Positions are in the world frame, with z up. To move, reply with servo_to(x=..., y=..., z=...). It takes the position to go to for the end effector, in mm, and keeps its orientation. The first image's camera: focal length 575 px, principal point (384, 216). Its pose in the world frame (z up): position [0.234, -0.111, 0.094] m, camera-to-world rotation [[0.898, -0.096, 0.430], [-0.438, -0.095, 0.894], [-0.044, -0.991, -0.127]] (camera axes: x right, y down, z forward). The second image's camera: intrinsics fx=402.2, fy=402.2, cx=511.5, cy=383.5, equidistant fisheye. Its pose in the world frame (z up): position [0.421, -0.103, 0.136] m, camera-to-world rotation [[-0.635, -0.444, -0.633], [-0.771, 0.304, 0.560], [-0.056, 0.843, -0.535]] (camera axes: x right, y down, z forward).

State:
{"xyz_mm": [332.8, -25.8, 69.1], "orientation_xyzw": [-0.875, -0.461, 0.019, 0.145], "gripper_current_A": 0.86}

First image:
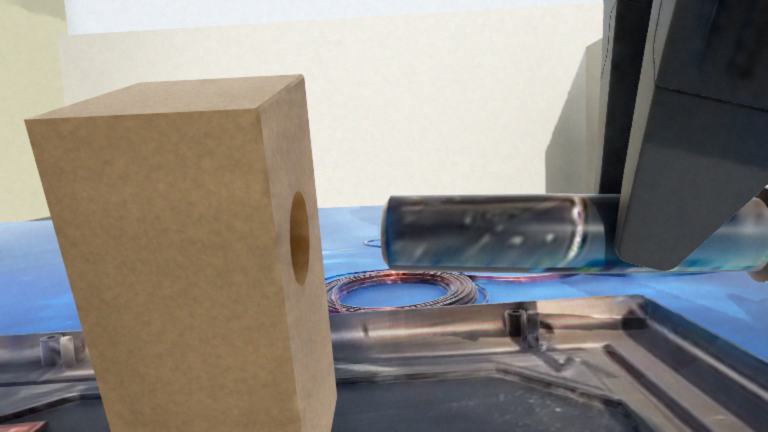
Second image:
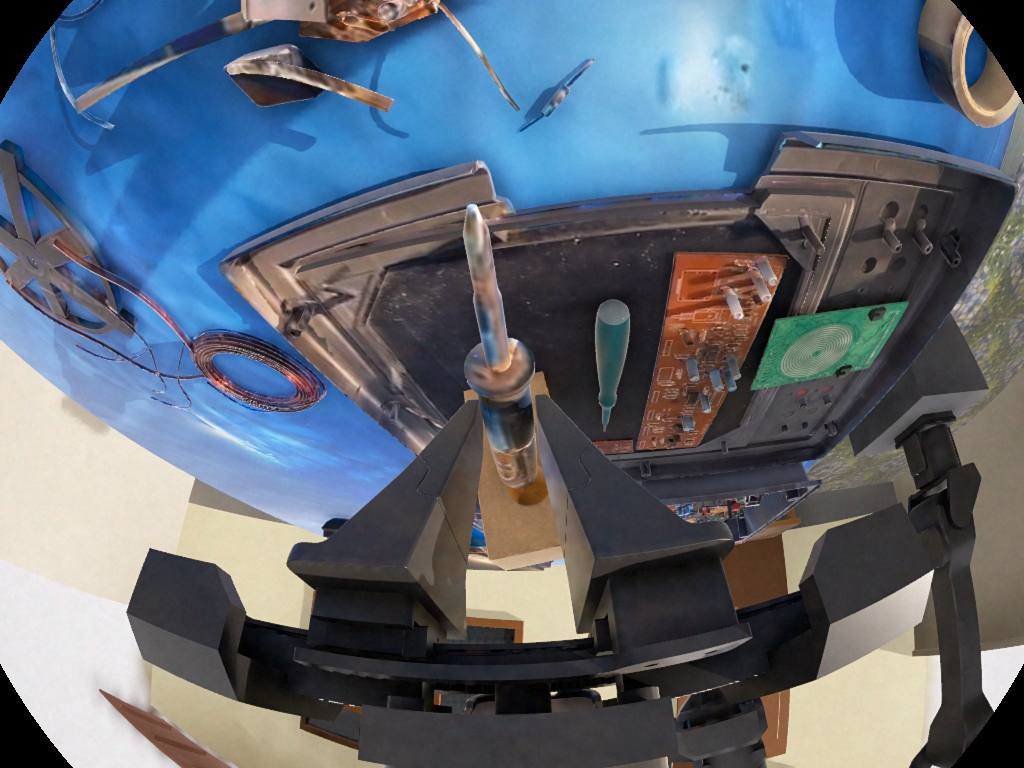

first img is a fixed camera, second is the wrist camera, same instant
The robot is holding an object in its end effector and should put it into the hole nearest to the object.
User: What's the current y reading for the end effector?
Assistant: -25.8 mm
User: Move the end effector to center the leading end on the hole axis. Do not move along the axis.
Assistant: servo_to(x=331.9, y=-27.4, z=68.8)
